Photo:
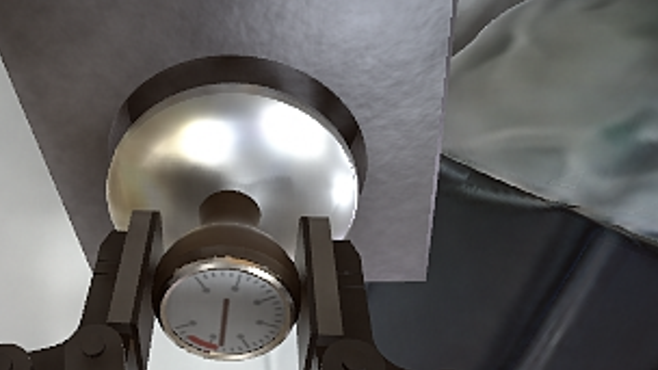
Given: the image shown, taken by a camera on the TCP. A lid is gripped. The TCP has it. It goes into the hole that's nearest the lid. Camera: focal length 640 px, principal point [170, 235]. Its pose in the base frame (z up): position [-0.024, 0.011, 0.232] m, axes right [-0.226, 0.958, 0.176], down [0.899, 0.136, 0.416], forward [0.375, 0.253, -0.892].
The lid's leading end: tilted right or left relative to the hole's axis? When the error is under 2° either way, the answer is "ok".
Left

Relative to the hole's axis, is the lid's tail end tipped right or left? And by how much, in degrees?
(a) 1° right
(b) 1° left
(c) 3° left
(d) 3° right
d

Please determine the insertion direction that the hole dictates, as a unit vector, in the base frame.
[-0.42, 0.23, -0.88]

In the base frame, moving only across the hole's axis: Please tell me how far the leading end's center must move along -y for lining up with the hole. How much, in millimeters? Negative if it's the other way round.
1.1

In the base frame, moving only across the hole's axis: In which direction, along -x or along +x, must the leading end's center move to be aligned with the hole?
-x

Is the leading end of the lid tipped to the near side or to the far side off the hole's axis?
Far side

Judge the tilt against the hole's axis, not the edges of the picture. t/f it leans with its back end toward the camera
true

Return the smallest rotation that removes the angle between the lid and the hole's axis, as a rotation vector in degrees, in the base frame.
[2, 8, 1]

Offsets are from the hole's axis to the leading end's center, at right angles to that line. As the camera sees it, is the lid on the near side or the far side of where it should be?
the far side

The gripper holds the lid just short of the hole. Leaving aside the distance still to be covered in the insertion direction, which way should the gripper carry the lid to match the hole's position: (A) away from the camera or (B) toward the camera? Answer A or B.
B
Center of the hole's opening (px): [233, 170]
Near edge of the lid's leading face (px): [245, 83]
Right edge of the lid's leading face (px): [354, 211]
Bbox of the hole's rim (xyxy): [108, 55, 367, 257]
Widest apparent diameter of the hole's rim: 259 px
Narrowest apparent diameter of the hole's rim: 201 px
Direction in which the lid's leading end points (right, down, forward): [0.10, -0.62, 0.78]
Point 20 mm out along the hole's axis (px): [226, 217]
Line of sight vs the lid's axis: 35°
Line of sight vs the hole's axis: 40°
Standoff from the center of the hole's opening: 8.0 mm
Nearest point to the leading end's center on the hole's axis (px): [230, 188]
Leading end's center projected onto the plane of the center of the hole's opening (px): [232, 180]
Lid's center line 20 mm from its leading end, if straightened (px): [223, 247]
